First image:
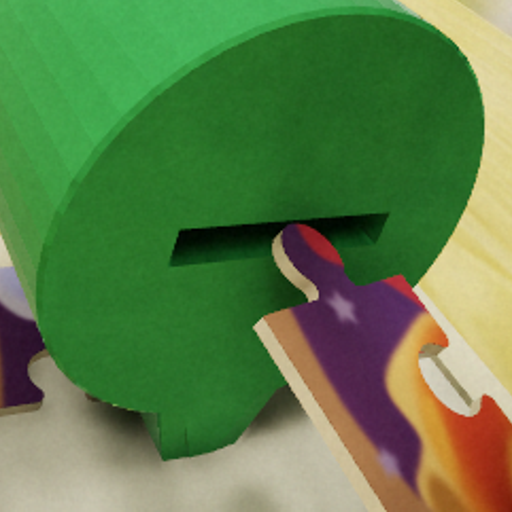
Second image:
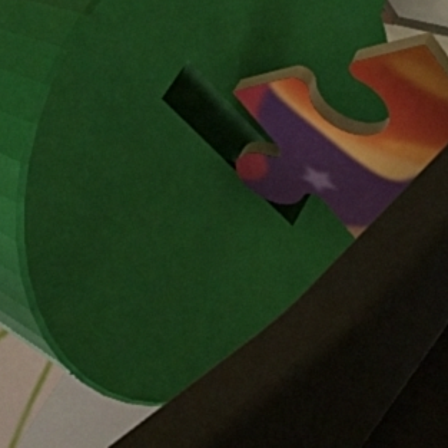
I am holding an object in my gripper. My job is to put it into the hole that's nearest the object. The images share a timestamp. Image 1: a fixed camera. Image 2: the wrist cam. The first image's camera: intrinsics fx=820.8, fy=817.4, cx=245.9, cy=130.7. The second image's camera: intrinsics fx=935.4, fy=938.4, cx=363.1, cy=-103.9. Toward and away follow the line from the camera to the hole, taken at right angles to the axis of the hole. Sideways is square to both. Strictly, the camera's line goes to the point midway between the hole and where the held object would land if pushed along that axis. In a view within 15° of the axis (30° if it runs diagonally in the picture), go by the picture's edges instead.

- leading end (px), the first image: (287, 228)
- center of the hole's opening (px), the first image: (286, 237)
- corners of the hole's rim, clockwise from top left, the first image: (179, 229), (390, 212), (375, 244), (167, 267)
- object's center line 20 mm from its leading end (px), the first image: (380, 363)
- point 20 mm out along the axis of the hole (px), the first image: (374, 348)
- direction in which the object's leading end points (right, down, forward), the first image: [-0.52, -0.74, 0.42]
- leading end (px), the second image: (247, 177)
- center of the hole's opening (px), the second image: (243, 148)
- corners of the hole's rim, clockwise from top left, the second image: (188, 59), (312, 190), (292, 226), (161, 98)
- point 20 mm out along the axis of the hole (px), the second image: (356, 187)
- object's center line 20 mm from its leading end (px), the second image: (360, 158)
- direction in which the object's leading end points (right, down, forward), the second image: [-0.76, 0.29, 0.58]
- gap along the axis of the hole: 1.5 mm
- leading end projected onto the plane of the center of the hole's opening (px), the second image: (239, 174)
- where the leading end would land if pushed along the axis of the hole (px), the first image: (281, 221)
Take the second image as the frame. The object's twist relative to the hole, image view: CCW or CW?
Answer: CW
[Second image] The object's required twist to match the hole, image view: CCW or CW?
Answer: CCW
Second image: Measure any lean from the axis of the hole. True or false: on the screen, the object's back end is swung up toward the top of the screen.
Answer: True
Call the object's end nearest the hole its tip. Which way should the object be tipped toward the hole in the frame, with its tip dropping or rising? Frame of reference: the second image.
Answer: rising
